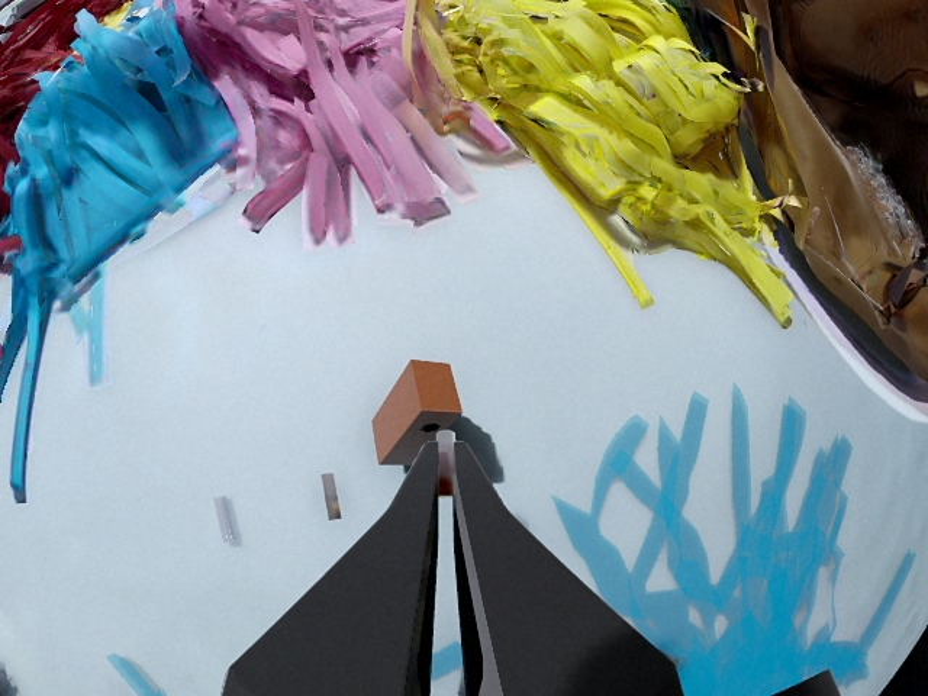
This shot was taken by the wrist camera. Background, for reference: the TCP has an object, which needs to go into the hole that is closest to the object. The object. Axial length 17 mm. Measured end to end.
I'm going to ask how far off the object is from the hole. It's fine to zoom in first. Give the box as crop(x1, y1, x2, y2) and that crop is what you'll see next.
crop(370, 390, 530, 550)
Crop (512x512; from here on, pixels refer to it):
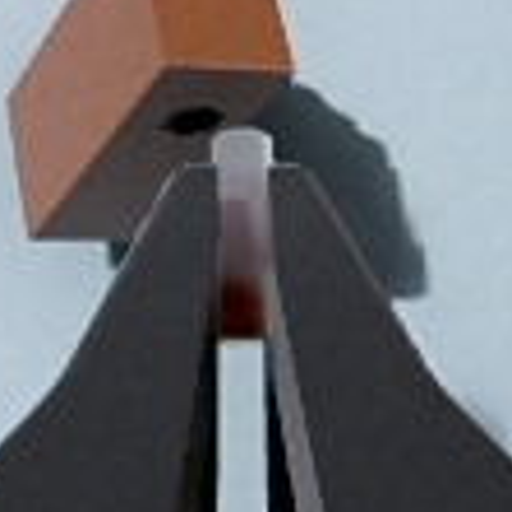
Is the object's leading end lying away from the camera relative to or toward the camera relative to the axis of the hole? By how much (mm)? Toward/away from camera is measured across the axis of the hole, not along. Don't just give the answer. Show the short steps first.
Leading end at (241,139), hole at (192,121)
Gap along the axis ≈ 4.9 mm
Pushed straight in, it lands at (229,87)
Its miss has a component of 24.7 px toward the camera
Scale that way ≈ 5.3 px/mm
Offset = 24.7 / 5.3 = 4.7 mm
So: 4.7 mm toward
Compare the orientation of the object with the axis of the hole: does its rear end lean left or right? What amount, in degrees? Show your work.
Leading end at (241,139)
10 mm back along its center line: (242,254)
If it were straight, that would be at (269,252)
The difference has a component of 26.9 px left
At about 12.73 px/mm, that's 26.9 / 12.73 = 2.1 mm
Its rear end leans asin(2.1 / 10) = 12° that way, so its leading end points right
So: 12 deg left
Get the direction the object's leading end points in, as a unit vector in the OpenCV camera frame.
[-0.02, -0.81, 0.59]
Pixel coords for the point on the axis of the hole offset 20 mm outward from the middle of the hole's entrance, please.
(242,340)
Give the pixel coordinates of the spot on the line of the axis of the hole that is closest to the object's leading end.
(204,172)
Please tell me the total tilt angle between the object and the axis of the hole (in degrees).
12
